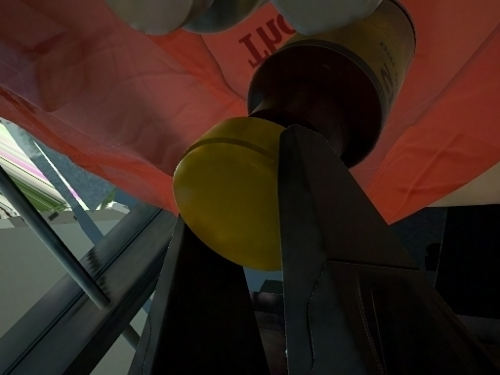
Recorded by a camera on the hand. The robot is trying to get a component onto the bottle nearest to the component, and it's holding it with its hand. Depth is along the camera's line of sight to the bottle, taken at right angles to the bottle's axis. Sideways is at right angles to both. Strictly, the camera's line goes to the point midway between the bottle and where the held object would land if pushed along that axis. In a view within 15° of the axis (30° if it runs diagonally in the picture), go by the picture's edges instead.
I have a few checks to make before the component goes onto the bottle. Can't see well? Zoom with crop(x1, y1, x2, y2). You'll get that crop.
crop(180, 10, 450, 280)
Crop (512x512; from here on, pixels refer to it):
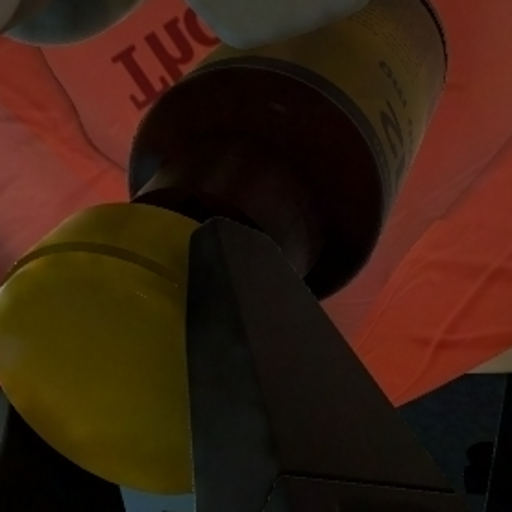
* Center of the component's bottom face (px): (155,326)
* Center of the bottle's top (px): (192,275)
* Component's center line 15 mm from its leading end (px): (106,395)
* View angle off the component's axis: 46°
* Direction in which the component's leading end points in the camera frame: [0.44, -0.60, 0.67]
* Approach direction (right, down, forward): [0.44, -0.59, 0.68]
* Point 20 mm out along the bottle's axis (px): (138,348)
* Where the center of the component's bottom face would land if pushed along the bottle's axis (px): (202,262)
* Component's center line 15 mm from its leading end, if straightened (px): (106,394)
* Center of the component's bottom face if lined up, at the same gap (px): (145,339)
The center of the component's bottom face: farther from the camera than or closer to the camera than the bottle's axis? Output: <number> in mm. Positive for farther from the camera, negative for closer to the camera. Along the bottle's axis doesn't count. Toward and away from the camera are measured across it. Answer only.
-3.4
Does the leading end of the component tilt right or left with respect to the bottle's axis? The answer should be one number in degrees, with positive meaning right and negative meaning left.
0
